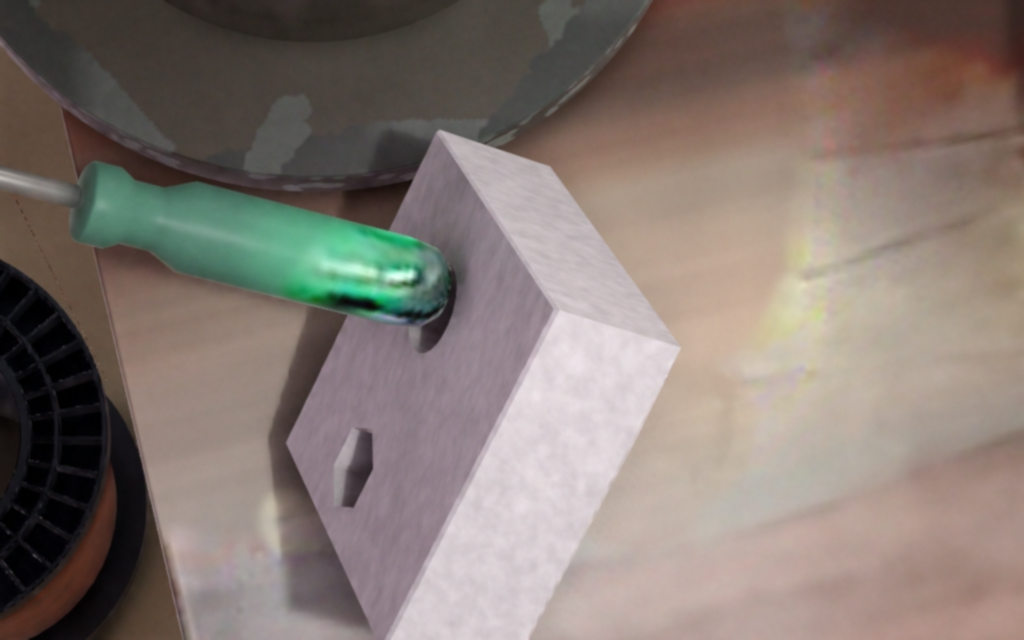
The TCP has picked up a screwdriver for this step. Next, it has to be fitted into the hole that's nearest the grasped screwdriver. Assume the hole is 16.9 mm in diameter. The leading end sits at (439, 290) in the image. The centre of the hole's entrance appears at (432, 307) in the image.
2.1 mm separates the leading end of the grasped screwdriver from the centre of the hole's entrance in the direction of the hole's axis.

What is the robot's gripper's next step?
Swing the screwdriver's back end 3° up in the image and 4° towards the camera, pivoting on its leading end. Move the screwdriver 3.1 mm down in the image and 5.3 mm away from the camera. Then push it straight in.

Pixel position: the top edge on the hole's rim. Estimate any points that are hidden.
(446, 261)

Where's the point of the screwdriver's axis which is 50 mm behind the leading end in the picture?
(170, 224)

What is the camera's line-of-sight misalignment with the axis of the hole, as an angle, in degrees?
65°

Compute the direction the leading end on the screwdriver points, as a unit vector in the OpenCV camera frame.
[0.89, 0.22, 0.39]

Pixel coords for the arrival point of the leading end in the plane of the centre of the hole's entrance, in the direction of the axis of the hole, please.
(449, 293)

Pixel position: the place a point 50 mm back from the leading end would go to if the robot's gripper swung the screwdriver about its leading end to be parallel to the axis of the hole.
(180, 212)
